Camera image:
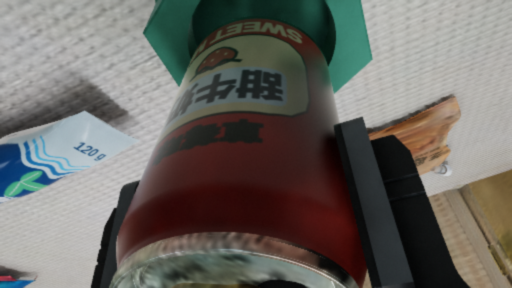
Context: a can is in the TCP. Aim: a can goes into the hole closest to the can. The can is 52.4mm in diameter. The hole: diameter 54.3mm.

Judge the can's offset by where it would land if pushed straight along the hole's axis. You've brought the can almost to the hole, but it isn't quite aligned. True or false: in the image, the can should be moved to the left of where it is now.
False

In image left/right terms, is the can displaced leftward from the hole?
Yes

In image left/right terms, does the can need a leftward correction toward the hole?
No

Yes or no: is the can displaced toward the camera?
No

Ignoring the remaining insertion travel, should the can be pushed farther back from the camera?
No.

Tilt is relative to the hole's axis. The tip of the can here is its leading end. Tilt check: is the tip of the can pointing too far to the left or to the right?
right

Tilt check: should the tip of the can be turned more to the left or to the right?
left

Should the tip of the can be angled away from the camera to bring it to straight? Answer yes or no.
no

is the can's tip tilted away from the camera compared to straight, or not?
yes

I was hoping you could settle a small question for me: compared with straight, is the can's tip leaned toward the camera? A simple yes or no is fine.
No
